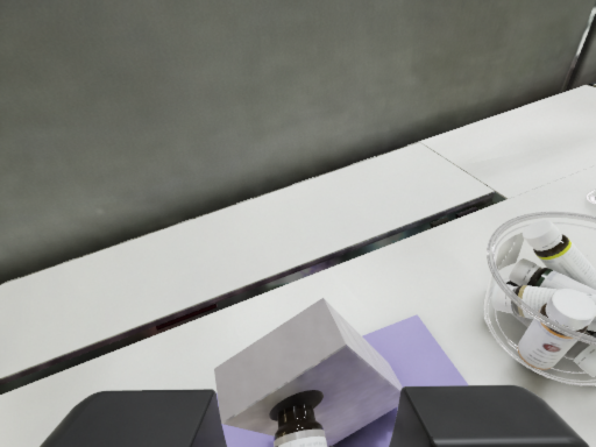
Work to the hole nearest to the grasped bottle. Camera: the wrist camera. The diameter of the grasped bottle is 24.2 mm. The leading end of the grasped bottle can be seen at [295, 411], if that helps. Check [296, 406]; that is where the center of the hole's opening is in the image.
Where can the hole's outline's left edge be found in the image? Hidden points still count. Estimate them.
[269, 417]
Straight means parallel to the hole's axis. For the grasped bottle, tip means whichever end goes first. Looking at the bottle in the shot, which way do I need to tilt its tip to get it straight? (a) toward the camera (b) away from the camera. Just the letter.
b
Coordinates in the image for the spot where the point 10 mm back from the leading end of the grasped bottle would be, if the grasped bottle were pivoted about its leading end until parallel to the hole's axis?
[301, 433]
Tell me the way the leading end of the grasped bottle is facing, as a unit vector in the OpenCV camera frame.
[-0.18, -0.70, 0.69]
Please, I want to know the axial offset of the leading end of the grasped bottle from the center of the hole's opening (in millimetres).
2 mm
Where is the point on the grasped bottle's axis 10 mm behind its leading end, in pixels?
[298, 435]
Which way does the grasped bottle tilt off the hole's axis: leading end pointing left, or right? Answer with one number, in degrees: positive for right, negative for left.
8.8
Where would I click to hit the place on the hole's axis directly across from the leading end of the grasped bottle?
[298, 410]
